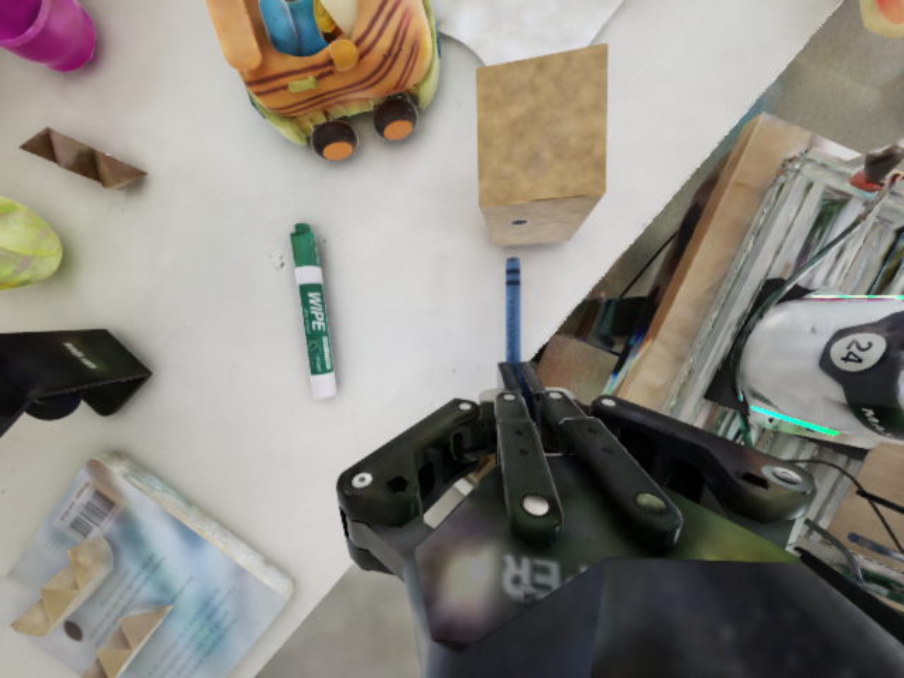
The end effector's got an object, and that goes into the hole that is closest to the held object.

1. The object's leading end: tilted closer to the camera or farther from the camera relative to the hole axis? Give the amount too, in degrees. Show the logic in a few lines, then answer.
If it were straight, the object would be seen about 81° from end-on
It's seen about 78° from end-on
Its rear end leans 81 - 78 = 3° closer to the camera, so its leading end points farther from the camera
Answer: Farther, 3°
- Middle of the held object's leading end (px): [513, 258]
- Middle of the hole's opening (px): [519, 222]
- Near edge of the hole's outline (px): [519, 220]
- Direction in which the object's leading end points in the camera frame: [-0.01, -1.00, -0.03]
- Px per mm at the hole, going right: 2.0
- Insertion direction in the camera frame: [-0.03, -1.00, -0.09]
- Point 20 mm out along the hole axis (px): [519, 261]
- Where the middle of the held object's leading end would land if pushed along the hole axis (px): [512, 223]
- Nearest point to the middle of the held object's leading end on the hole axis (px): [519, 258]
